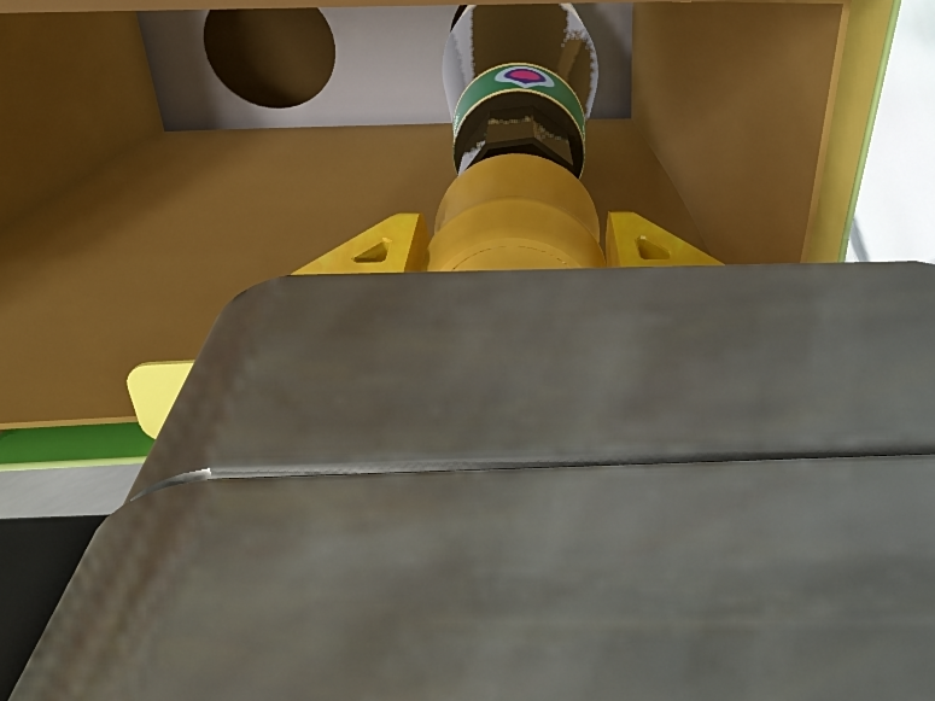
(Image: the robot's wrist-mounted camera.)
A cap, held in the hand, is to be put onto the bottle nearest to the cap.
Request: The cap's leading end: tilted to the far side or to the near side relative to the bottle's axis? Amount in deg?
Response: 3° to the near side
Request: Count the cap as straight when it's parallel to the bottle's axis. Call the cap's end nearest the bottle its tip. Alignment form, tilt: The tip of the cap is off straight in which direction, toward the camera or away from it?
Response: The tip is off straight by 3° toward the camera.
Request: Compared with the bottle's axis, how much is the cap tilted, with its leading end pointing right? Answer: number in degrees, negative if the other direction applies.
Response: 1
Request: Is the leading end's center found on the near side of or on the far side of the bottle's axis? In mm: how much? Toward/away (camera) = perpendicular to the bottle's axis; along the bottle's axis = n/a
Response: 2.1 mm to the far side
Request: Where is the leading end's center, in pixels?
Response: (518,229)
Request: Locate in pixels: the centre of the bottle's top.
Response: (518,196)
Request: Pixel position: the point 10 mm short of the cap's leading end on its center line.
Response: (516,251)
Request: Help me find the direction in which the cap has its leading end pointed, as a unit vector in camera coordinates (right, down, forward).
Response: [-0.05, -0.47, 0.88]
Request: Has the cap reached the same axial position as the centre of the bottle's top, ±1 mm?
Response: No
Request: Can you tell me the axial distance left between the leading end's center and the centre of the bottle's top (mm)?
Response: 14.9
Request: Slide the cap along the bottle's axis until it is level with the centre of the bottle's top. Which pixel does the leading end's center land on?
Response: (518,204)
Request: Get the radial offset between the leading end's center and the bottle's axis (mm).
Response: 2.1
